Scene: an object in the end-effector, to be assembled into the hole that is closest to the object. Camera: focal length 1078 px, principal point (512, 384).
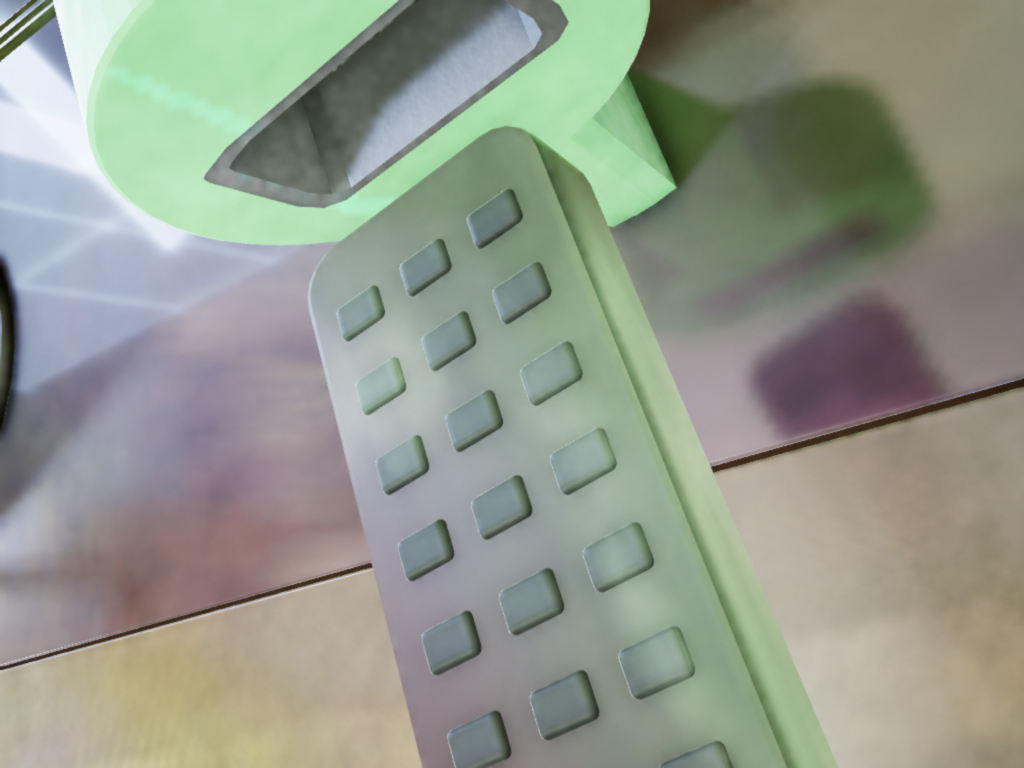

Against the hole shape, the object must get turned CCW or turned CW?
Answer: CCW
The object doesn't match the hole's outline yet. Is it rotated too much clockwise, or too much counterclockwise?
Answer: It's rotated too much clockwise.
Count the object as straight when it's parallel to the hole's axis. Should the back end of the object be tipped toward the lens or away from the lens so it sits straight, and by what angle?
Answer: Away from the lens, 11°
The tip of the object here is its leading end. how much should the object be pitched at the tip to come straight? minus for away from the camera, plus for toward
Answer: +11°
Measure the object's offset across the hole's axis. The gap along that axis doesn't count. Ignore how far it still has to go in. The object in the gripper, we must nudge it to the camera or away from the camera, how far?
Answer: To the camera, 4.1 mm.
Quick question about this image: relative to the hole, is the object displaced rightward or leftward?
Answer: It's displaced rightward.
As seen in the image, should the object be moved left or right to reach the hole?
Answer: Left
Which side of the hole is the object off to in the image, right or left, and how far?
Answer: Right, 2.1 mm
